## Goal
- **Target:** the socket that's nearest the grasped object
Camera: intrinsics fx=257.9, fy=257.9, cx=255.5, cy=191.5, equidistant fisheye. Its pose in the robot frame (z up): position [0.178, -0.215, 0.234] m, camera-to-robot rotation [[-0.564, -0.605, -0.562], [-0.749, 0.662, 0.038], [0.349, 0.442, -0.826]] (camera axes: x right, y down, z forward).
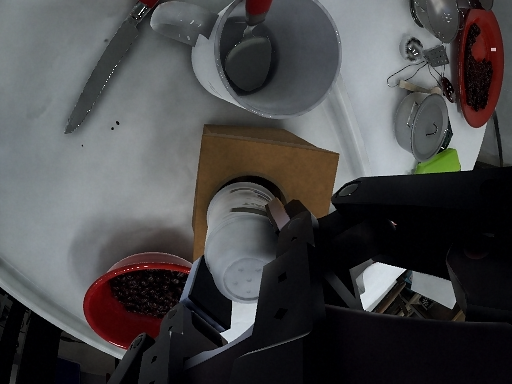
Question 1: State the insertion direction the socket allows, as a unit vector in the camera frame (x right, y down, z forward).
[-0.06, -0.25, 0.97]
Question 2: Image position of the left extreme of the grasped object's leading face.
x=207, y=220
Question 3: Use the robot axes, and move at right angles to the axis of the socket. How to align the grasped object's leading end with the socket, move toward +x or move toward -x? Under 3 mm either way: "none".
none
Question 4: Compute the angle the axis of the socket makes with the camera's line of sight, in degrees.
19
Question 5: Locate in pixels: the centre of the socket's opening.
x=249, y=214
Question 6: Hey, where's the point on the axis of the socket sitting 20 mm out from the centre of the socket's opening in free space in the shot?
x=250, y=225
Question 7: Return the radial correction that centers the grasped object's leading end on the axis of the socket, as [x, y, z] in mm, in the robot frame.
[-0.2, -4.1, 0.4]
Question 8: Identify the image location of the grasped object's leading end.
x=244, y=218
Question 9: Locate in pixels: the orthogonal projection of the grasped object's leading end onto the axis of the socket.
x=249, y=214
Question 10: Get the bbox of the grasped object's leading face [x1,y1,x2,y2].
[207, 181, 280, 251]
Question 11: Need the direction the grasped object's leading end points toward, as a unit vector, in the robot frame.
[-0.37, -0.06, -0.93]
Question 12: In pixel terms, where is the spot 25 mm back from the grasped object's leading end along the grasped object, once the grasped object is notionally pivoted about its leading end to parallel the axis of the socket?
x=244, y=234
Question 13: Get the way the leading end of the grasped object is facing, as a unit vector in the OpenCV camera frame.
[-0.07, -0.22, 0.97]
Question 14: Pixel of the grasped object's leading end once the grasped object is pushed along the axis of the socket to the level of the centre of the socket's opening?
x=244, y=217
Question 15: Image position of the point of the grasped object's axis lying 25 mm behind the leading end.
x=245, y=233
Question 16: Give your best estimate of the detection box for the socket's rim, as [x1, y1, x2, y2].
[210, 175, 287, 248]
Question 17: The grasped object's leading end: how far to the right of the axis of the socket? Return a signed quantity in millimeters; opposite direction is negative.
-3
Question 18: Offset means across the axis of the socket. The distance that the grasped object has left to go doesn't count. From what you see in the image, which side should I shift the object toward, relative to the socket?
The right
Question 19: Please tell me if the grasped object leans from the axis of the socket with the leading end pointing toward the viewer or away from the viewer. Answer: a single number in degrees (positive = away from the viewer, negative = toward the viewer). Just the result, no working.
1
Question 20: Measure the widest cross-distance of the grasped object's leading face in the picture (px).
74
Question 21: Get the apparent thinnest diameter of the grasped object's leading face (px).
69
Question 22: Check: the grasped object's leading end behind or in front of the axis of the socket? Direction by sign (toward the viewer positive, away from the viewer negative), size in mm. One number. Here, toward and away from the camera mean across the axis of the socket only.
-2
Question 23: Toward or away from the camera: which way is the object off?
Away from the camera
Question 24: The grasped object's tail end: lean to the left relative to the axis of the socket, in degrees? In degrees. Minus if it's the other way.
-1
